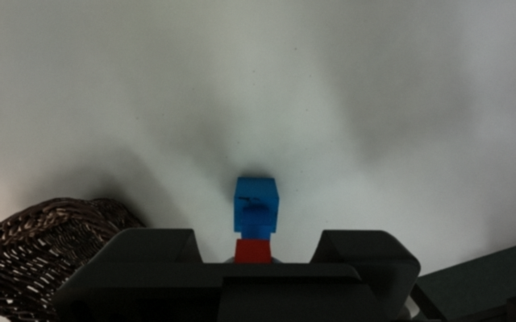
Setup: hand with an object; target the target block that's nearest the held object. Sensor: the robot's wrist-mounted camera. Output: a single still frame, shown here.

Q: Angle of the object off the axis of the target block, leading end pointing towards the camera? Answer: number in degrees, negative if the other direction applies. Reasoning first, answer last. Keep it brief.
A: Leading end at x=252, y=252
10 mm back along its center line: x=252, y=261
If it were straight, that would be at x=252, y=262
The difference has a component of 0.5 px towards the camera
At about 0.87 px/mm, that's 0.5 / 0.87 = 0.6 mm
Its back end leans asin(0.6 / 10) = 3° that way, so its leading end points away from the camera
Answer: -3
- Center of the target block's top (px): x=255, y=236
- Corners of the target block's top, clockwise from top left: x=240, y=224, x=271, y=224, x=269, y=248, x=241, y=248
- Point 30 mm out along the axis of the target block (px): x=256, y=264
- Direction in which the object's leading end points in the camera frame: [-0.03, -0.29, 0.96]
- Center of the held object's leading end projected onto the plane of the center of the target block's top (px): x=252, y=236
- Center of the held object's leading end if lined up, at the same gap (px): x=256, y=252
